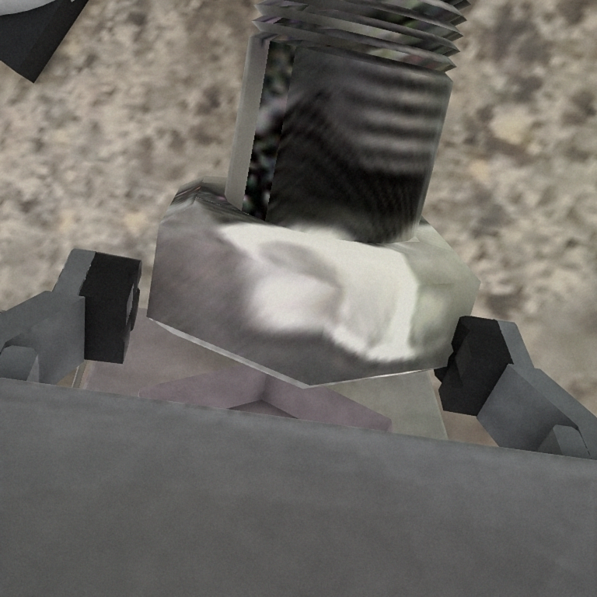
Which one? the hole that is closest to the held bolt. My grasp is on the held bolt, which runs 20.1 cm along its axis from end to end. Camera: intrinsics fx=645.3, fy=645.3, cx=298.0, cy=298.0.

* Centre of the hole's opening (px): [266, 456]
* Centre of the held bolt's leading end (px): [295, 324]
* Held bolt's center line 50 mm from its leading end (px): [336, 135]
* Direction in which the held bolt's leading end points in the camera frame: [-0.19, 0.91, 0.36]
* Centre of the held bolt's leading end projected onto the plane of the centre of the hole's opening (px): [277, 410]
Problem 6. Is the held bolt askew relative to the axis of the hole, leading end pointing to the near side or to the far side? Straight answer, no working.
Near side
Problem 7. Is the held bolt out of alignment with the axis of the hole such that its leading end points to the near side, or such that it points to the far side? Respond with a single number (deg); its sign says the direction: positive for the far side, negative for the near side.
-11
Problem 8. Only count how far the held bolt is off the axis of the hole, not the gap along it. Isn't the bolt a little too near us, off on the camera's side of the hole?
No
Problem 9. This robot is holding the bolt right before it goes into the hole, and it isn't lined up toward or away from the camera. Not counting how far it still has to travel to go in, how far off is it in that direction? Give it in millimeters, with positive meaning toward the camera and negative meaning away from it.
-18.8 mm
